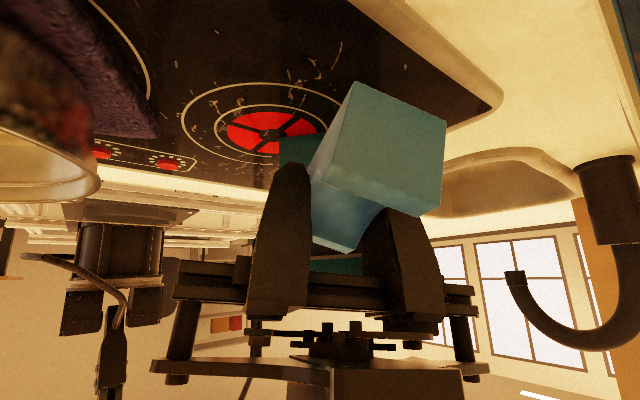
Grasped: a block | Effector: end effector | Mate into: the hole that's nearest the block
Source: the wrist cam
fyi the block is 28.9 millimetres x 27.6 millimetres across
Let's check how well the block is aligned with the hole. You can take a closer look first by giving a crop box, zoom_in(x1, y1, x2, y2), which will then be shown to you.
zoom_in(160, 50, 430, 320)
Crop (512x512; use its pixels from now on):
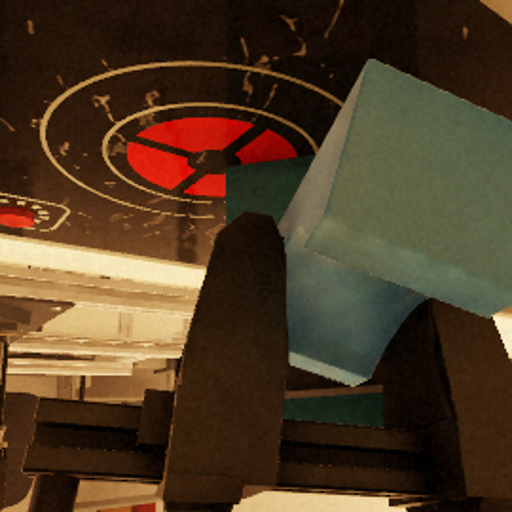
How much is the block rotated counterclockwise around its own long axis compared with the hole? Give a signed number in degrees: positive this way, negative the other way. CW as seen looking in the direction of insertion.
-19.0
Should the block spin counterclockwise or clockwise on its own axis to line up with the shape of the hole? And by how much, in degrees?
19.0 deg counterclockwise
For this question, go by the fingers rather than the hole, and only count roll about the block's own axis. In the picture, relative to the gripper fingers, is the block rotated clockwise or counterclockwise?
It's rotated clockwise.
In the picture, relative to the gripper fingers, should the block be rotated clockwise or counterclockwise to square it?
It should be rotated counterclockwise.
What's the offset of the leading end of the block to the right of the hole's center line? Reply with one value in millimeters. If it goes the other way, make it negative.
-0.2
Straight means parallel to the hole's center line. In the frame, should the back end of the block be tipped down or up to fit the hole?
down
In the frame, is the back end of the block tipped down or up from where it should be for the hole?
up
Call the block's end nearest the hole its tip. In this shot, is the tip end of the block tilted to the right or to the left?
It's tilted to the left.
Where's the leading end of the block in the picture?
(310, 312)
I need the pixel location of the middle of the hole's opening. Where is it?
(319, 324)
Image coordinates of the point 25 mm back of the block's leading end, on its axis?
(348, 273)
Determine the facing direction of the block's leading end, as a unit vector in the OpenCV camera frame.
[-0.28, 0.35, 0.89]
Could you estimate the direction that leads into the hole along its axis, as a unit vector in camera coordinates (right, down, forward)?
[0.16, 0.24, 0.96]
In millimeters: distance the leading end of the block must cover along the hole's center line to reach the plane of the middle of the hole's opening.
Can't tell exactly when looking along the axis: about 11 to 26 mm. A look from the side would settle it.
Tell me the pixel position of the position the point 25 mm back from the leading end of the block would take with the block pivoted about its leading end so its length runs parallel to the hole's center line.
(291, 288)
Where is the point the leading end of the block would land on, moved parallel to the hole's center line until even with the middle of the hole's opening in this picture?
(318, 323)
